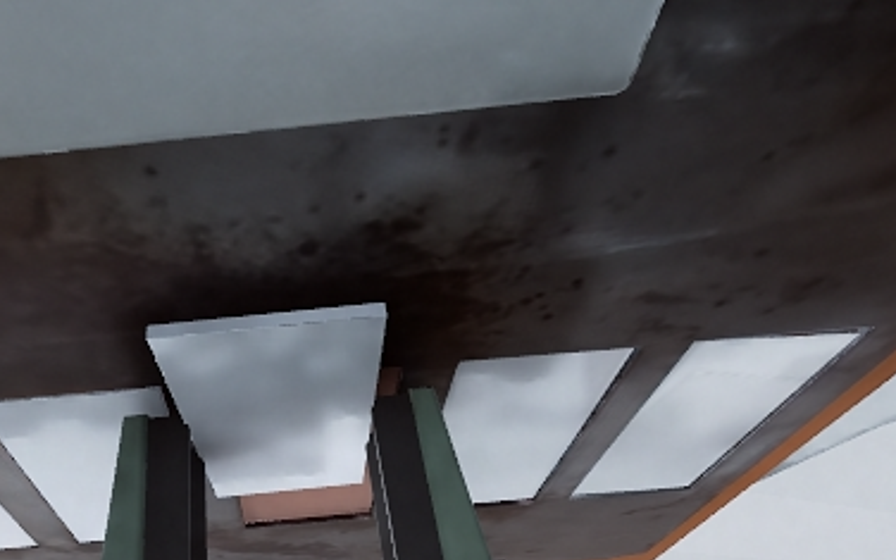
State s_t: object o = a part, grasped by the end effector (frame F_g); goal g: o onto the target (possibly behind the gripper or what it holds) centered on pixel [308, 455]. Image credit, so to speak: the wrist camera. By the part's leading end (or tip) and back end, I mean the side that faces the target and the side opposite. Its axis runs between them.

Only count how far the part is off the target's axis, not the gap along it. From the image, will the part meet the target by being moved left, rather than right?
No
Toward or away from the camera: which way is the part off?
Toward the camera
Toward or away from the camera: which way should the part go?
Away from the camera
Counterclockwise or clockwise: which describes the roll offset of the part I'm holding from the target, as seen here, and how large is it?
Counterclockwise, 2.0°.
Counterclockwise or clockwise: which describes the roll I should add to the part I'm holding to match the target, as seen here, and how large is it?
Clockwise, 2.0°.
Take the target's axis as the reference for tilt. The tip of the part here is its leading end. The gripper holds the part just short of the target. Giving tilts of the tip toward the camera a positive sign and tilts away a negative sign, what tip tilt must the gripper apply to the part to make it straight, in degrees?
-5.2°
